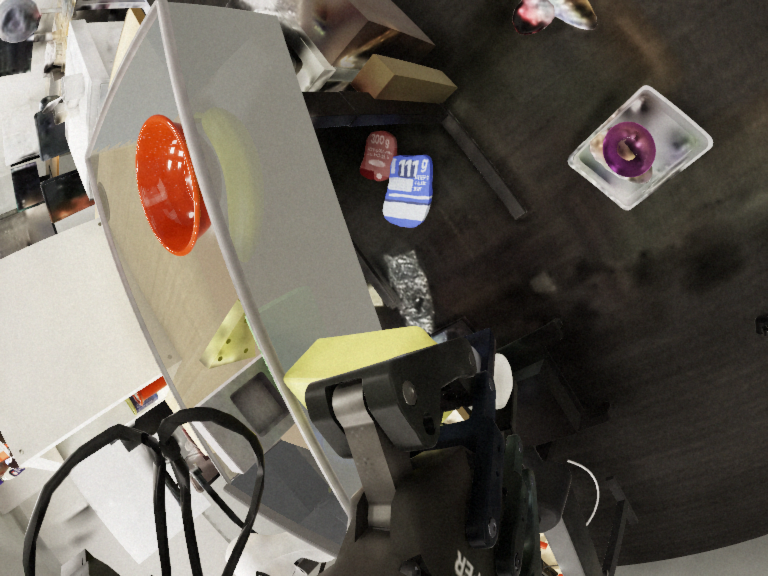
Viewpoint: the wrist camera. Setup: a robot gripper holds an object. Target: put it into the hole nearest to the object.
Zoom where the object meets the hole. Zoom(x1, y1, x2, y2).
zoom(210, 140, 610, 540)
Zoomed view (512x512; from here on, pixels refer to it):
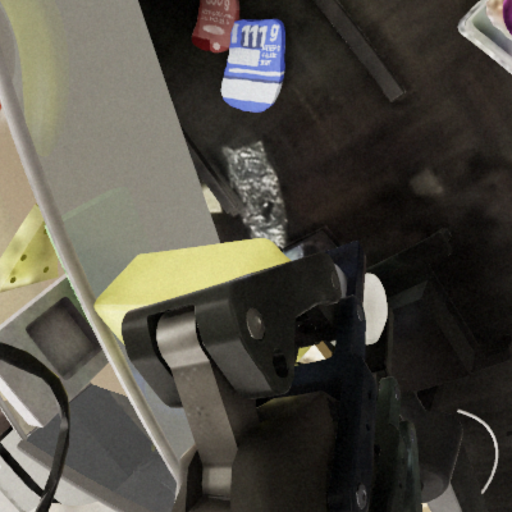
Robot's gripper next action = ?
Swing the object's back end 9.8° up in the image and 2.5° toward the camera, pivoting on its leading end. Twist it 7.2° clockwise, as seen from its back end. Shift the object 5.2 mm down in the image and 5.9 mm away from the camera. Then guide it straight in.
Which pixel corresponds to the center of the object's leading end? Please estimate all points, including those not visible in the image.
[141, 311]
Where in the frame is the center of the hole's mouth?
[66, 338]
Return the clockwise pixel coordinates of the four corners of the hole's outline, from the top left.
[23, 328], [66, 293], [105, 346], [66, 383]
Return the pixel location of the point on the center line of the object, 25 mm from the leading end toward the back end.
[171, 311]
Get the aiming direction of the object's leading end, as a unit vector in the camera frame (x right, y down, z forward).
[-0.74, 0.18, 0.65]
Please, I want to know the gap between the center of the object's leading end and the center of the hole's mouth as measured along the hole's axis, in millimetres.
116.5
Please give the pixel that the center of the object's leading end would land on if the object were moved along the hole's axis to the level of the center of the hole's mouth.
[57, 333]
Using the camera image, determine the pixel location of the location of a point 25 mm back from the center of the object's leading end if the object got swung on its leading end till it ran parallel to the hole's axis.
[168, 303]
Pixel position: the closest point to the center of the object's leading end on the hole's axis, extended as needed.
[152, 318]
